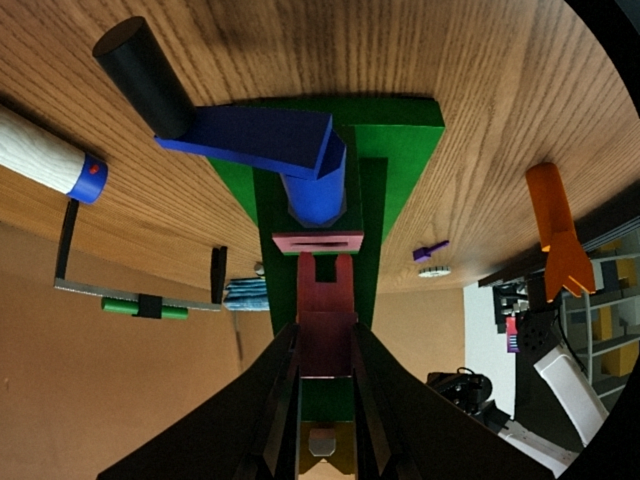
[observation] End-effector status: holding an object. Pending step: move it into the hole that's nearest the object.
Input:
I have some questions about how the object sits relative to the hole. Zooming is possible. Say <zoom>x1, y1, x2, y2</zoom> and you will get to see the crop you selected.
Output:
<zoom>220, 220, 430, 430</zoom>
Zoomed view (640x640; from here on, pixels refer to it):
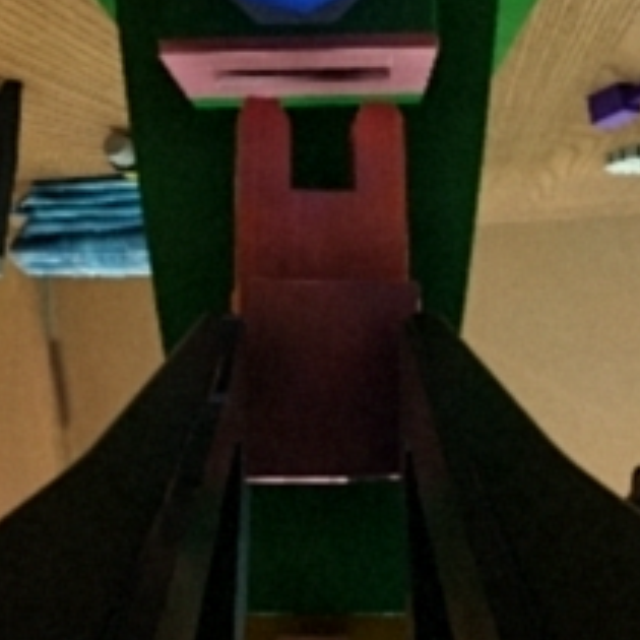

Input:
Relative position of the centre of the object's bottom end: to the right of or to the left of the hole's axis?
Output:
Right

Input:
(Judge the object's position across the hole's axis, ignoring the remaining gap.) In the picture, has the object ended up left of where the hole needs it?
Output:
No

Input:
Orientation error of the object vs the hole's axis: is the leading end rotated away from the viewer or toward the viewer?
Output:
Away

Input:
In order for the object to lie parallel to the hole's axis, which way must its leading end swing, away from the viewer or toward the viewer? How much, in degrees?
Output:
Toward, 4.6°

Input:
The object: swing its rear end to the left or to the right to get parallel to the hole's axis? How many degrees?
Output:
Right, 0.5°

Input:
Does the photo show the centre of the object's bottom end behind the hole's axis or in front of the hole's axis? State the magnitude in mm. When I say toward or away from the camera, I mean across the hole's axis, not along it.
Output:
Behind, 0.3 mm

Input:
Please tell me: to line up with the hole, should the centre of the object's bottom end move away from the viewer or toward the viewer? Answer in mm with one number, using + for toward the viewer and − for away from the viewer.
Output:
0.3

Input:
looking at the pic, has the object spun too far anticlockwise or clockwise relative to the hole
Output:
clockwise

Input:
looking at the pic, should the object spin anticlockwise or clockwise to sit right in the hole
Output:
anticlockwise

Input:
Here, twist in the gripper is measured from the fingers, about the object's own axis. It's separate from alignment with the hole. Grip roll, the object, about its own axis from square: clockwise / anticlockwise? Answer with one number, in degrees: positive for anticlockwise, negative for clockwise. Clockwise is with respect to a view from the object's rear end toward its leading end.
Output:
-8.5

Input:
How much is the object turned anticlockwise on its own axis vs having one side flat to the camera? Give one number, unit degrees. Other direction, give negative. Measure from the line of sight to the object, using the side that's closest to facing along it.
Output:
-8.5
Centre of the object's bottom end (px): (319,101)
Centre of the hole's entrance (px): (301,75)
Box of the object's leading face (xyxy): [240, 93, 399, 108]
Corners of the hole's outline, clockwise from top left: (214,71), (386,67), (384,79), (220,83)
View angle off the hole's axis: 74.6°
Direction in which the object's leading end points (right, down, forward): [0.00, -0.93, 0.36]
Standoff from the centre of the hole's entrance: 3.2 mm
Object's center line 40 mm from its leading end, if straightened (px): (324,430)
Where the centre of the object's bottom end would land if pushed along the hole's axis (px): (319,76)
